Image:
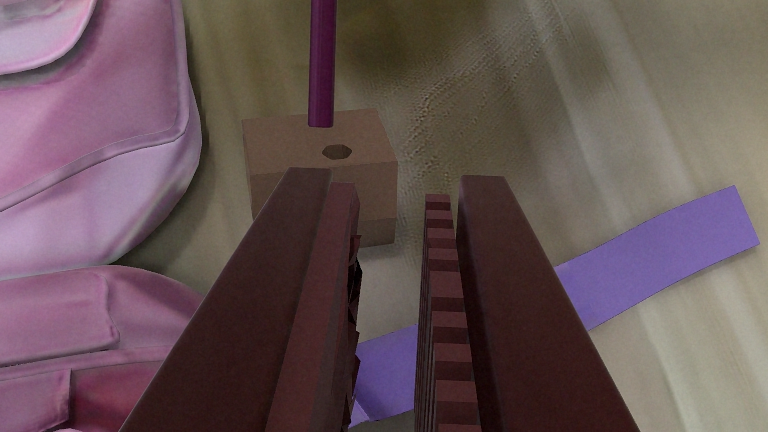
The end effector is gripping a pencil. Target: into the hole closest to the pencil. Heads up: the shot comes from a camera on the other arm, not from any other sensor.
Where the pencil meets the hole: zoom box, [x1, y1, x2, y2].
[210, 30, 430, 250]
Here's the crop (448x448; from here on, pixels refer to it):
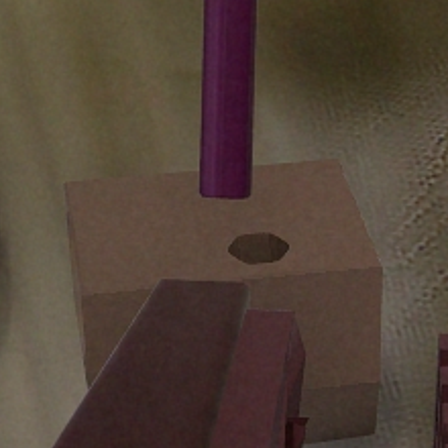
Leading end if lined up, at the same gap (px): (257, 174)
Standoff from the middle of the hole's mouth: 14 mm
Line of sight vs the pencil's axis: 86°
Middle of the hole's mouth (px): (258, 248)
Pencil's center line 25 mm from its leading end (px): (229, 35)
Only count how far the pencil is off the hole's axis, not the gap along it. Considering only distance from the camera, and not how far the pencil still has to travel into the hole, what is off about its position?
It is too close to the camera
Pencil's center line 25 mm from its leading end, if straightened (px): (220, 50)
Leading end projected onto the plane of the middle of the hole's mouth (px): (227, 271)
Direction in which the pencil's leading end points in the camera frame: [-0.04, 0.99, 0.16]
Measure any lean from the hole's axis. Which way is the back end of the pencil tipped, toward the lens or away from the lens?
Away from the lens
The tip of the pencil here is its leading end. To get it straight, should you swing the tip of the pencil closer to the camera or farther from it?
farther
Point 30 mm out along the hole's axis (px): (255, 81)
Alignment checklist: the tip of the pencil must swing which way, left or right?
right
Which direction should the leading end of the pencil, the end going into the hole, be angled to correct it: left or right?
right
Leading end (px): (225, 197)
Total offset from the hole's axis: 9 mm
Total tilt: 26°
